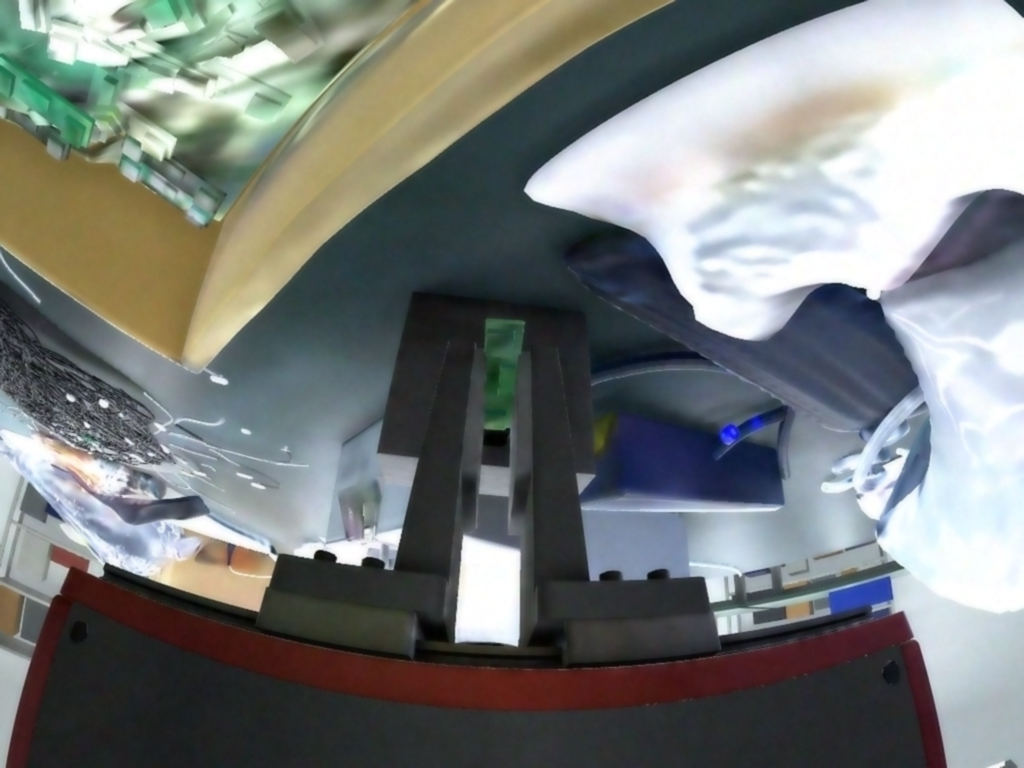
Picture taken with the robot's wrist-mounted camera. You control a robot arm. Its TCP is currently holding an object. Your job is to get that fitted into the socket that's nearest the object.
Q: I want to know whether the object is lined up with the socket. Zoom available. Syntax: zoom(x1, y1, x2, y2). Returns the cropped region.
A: zoom(420, 330, 580, 490)
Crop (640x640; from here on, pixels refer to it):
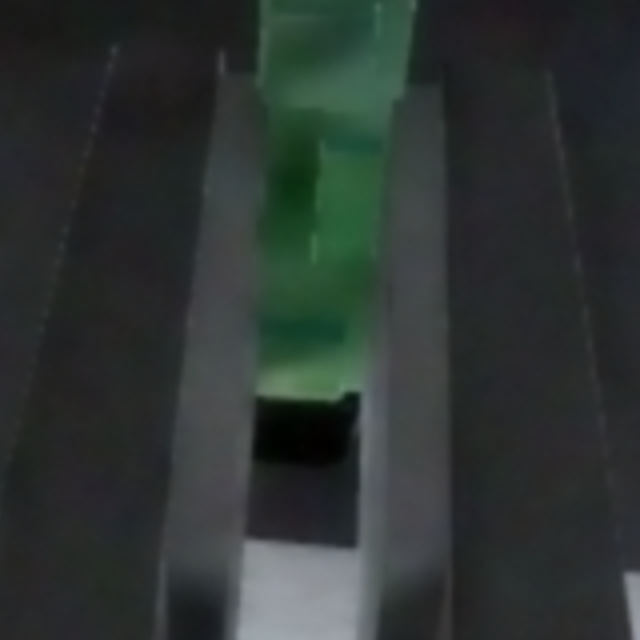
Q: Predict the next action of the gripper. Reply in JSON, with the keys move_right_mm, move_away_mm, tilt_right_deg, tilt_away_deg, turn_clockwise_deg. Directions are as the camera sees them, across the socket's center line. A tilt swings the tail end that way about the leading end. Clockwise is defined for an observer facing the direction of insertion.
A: {"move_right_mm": -0.4, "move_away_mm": 3.3, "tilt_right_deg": 6, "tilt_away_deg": -8, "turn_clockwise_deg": 0}
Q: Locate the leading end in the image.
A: [308, 392]
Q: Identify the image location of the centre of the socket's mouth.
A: [292, 434]
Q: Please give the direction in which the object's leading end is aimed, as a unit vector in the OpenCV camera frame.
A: [-0.07, 0.66, 0.75]
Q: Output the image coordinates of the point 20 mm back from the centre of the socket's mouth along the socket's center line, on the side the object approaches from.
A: [321, 314]
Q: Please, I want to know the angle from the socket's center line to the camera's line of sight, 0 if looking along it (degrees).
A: 26
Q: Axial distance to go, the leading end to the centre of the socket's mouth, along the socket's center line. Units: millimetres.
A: 14.3 mm
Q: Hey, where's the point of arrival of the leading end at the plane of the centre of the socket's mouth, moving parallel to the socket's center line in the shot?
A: [288, 472]
